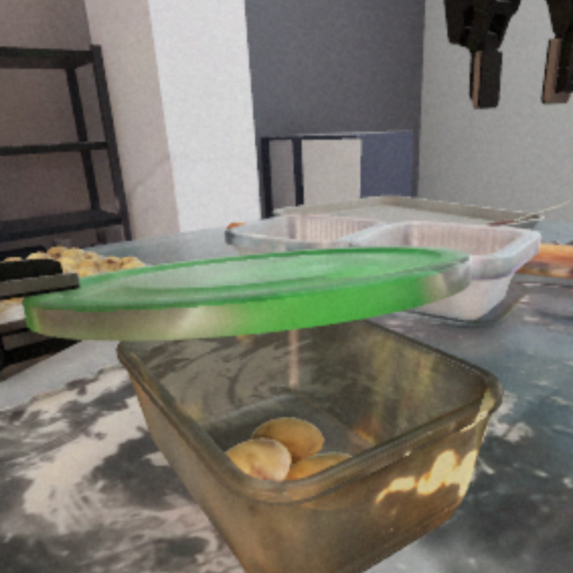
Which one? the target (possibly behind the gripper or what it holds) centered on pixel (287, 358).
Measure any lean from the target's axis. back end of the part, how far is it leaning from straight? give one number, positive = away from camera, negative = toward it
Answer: +9°

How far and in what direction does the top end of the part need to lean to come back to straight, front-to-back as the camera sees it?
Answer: 9° toward the camera

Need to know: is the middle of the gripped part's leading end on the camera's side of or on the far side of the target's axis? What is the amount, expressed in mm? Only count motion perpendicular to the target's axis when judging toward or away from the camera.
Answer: Can't tell exactly from this view: somewhere between 1.0 mm to the camera's side and 10.0 mm to the far side. I'd look again from closer, or from another side.

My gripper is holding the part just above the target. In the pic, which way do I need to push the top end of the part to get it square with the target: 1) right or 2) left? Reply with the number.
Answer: 1

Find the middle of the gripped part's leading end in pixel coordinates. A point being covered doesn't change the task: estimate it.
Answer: x=255, y=289

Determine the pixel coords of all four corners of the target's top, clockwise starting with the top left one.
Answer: x=104, y=338, x=300, y=291, x=530, y=386, x=255, y=516

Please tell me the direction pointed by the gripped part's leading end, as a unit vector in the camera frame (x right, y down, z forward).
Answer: [0.08, 0.97, 0.22]

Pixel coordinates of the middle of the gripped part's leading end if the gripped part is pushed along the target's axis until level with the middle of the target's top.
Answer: x=261, y=357
